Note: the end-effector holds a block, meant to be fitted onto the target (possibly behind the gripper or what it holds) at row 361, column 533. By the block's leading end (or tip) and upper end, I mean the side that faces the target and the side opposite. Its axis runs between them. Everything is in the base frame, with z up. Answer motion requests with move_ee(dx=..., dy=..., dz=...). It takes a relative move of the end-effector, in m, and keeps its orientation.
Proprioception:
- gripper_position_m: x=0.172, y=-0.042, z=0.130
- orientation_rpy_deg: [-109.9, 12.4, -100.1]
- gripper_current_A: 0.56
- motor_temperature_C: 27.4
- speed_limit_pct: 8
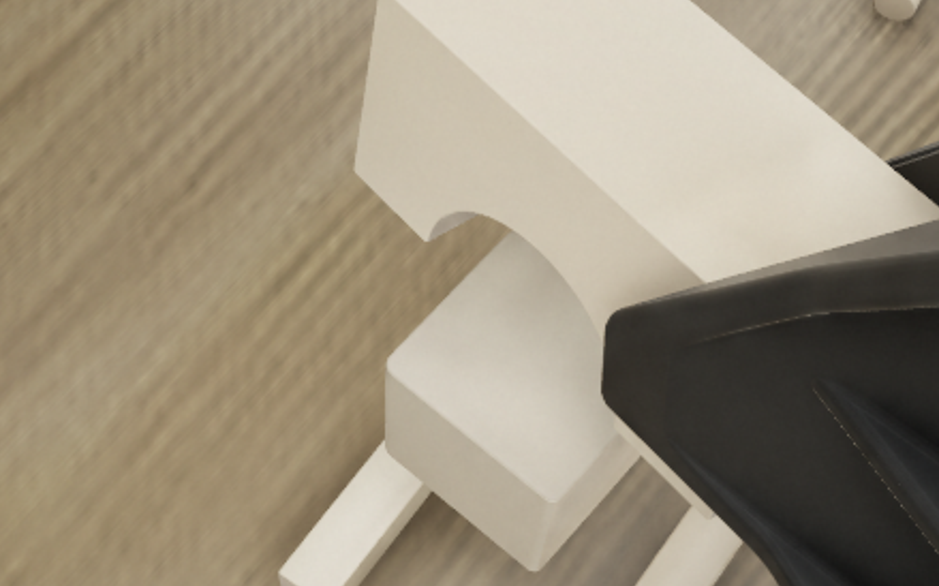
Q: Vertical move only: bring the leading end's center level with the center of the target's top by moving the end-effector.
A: move_ee(dx=0.000, dy=0.000, dz=-0.027)
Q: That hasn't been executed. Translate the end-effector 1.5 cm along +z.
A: move_ee(dx=0.000, dy=0.000, dz=0.015)
